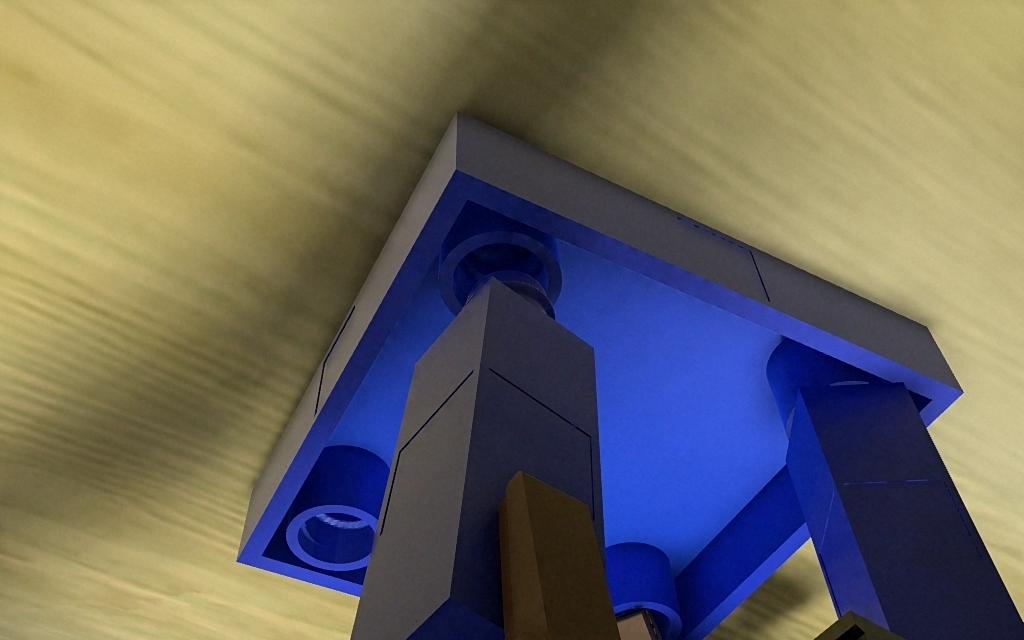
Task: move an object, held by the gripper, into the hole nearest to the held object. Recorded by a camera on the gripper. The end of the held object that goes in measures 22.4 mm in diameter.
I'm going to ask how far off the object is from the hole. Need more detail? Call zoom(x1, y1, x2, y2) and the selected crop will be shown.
zoom(230, 190, 680, 640)
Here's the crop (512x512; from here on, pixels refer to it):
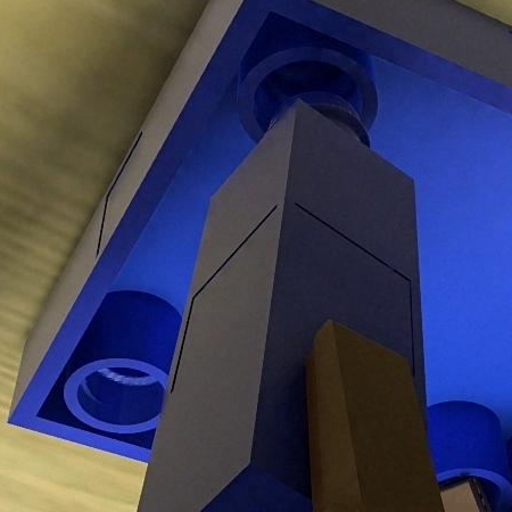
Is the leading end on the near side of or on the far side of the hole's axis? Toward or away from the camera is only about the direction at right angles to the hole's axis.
far side
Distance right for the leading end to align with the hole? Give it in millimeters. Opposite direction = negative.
-2
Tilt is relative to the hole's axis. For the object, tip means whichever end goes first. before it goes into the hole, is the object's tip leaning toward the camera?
no
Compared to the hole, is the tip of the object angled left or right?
Right.
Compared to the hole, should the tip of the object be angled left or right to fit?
Left.
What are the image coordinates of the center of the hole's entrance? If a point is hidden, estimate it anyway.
(307, 105)
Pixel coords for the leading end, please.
(316, 130)
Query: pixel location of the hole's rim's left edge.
(252, 108)
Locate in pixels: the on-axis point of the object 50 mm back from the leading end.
(304, 259)
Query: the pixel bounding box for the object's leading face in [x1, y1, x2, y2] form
[270, 89, 362, 169]
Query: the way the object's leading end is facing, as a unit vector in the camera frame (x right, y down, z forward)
[0.04, -0.49, 0.87]
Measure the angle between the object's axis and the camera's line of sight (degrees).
28°
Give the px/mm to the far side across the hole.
3.6
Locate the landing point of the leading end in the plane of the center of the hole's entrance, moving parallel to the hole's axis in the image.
(315, 113)
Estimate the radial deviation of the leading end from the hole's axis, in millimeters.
3 mm
